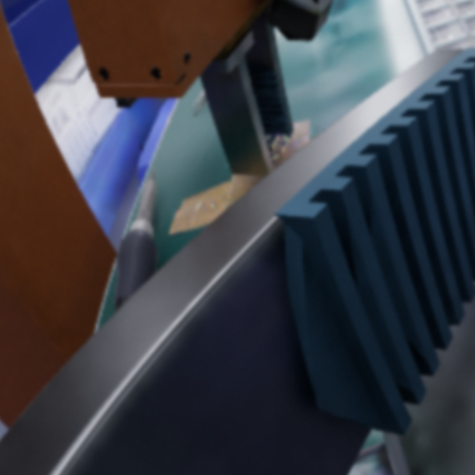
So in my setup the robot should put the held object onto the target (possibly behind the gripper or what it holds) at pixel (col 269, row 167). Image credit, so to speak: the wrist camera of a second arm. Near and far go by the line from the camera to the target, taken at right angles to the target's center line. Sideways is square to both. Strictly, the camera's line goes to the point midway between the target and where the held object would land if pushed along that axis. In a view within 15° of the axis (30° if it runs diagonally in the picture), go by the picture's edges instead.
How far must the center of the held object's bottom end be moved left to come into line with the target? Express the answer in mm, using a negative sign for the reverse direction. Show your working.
Bottom at (263,149), target at (269,167)
Gap along the axis ≈ 10.0 mm
Pushed straight on, it lands at (269,165)
Its miss has a component of 1.4 px right
Scale that way ≈ 1.8 px/mm
Offset = 1.4 / 1.8 = 0.8 mm
Answer: 0.8
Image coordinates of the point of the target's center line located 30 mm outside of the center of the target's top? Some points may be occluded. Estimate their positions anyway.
(249,118)
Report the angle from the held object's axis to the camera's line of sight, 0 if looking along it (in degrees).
60°
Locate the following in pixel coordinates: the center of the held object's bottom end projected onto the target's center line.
(262,151)
